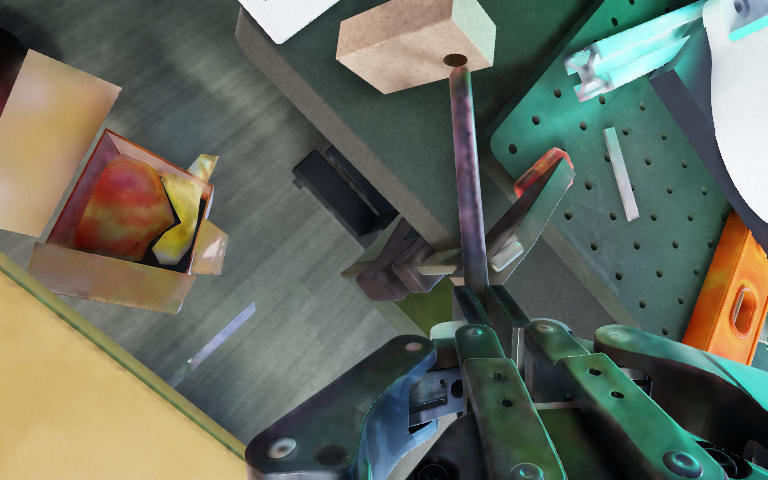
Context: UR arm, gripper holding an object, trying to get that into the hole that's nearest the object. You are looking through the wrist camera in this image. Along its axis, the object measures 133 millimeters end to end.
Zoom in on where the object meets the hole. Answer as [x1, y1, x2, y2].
[410, 40, 510, 140]
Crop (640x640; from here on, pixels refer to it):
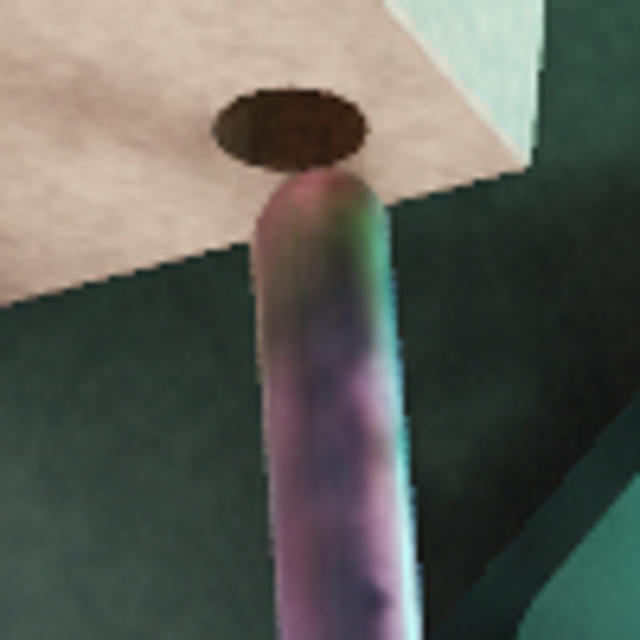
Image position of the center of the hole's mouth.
[290, 130]
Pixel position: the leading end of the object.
[317, 198]
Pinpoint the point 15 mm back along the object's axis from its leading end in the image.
[332, 394]
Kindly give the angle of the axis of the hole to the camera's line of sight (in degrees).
58.8
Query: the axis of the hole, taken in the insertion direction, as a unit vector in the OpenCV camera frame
[0.12, -0.98, 0.15]
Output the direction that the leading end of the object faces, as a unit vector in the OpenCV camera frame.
[-0.03, -0.97, 0.23]
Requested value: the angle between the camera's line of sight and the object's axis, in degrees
56.5
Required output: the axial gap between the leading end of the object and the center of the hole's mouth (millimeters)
2.3
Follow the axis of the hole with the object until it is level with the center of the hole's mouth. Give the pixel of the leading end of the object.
[320, 167]
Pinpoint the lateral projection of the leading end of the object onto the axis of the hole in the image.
[287, 161]
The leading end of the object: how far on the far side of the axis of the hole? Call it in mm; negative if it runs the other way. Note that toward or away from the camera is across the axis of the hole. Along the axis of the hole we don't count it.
+4.4
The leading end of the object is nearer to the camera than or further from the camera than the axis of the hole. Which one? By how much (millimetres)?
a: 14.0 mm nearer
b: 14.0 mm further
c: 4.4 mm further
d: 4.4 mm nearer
c
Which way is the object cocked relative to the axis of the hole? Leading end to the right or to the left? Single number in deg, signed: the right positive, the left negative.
-8.9
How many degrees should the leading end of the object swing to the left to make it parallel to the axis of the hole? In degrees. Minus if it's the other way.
-8.9
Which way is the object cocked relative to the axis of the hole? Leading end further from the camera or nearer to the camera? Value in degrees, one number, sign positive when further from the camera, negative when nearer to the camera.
+3.9
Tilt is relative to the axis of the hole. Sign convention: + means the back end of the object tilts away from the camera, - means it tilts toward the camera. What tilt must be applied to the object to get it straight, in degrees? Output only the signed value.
+3.9
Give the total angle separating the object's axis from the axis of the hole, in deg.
9.7
